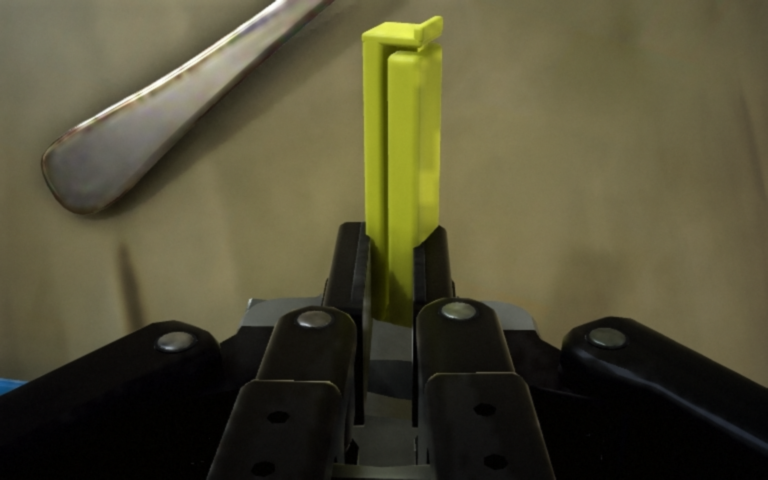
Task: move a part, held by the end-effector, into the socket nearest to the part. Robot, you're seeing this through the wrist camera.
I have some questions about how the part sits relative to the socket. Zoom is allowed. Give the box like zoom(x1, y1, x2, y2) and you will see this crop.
zoom(210, 50, 580, 420)
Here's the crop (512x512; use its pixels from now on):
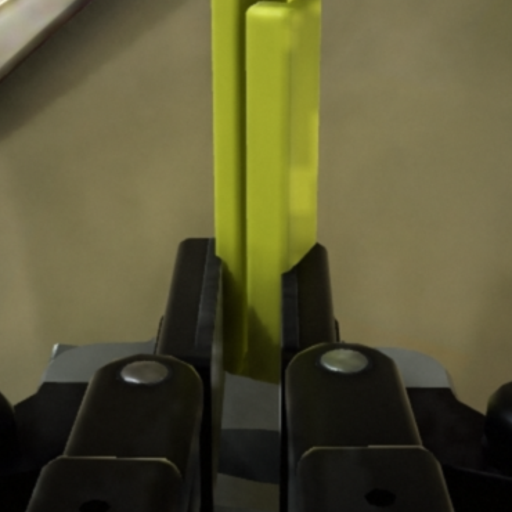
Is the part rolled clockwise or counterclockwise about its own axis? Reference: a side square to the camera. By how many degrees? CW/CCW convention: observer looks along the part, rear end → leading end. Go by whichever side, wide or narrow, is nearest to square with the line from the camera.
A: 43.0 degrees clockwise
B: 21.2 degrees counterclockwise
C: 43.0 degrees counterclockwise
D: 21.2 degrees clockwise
D
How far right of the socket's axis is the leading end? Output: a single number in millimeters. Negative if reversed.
-0.3
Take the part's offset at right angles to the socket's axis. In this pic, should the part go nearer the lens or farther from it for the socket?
Nearer
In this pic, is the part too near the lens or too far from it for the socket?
Too far
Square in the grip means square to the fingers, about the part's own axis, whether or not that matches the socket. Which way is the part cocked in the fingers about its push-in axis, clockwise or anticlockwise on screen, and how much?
clockwise, 20.5°
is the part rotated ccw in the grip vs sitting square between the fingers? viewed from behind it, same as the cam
no
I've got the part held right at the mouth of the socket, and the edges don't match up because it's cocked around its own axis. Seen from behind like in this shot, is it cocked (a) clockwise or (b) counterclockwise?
a
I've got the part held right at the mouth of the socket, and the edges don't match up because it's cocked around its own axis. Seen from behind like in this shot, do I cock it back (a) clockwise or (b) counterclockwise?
b
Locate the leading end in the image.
x=264, y=367
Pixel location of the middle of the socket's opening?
x=254, y=454
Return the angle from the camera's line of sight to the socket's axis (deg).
56.3 degrees
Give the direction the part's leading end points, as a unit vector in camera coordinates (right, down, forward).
[0.01, 0.91, 0.42]
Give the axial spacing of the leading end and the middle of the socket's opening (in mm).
13.8 mm
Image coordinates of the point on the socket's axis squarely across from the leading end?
x=266, y=370
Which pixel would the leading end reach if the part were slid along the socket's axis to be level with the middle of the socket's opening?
x=252, y=450
